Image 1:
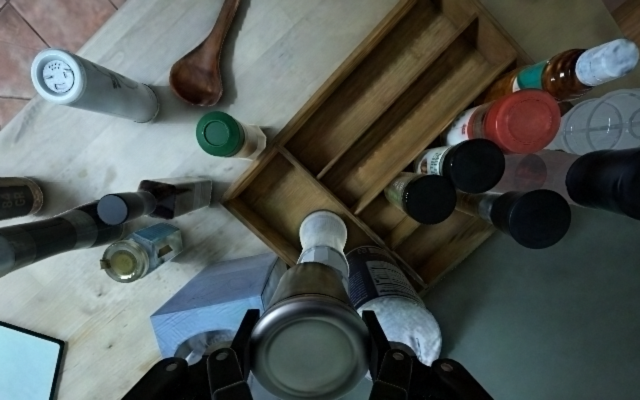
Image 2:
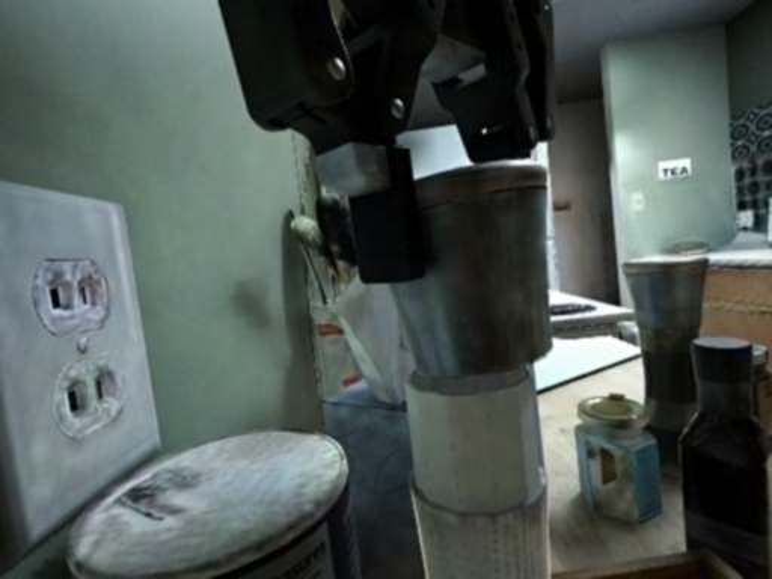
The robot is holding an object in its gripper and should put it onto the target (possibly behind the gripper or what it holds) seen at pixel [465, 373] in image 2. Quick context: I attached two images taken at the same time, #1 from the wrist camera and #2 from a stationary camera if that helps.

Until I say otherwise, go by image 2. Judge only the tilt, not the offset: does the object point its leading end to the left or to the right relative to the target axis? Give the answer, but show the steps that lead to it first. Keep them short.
Leading end at [481, 355]
50 mm back along its center line: [453, 218]
If it were straight, that would be at [467, 215]
The difference has a component of 13.7 px to the left
At about 2.91 px/mm, that's 13.7 / 2.91 = 4.7 mm
Its back end leans asin(4.7 / 50) = 5° that way, so its leading end points to the right
Answer: right
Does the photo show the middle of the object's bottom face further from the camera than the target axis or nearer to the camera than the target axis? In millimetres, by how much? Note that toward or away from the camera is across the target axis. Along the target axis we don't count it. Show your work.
Image 2: leading end at [481, 355], target at [465, 373]
Image 1: leading end at [310, 291], target at [322, 291]
Let g be the gap along the axis, d the offset away from image 2's camera, and s the offset to the right in image 2
s ≈ 6.3 mm
In image 2 it looks 6.0 mm out along the axis: 0.96 g + 0.29 d - 0.01 s = 6.0
In image 1 it looks -8.2 mm across the axis (right is positive): -0.83 d - 0.55 s = -8.2
Solving: g = 4.6 mm, d = 5.7 mm
Answer: 5.7 mm further
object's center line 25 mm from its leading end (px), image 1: [310, 313]
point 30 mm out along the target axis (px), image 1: [321, 314]
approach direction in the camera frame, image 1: [0.02, -0.14, 0.99]
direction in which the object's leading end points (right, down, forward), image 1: [-0.03, -0.22, 0.98]
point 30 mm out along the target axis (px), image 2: [456, 288]
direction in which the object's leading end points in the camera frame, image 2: [0.21, 0.98, 0.05]
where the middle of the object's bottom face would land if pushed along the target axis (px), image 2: [482, 368]
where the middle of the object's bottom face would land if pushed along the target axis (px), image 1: [311, 288]
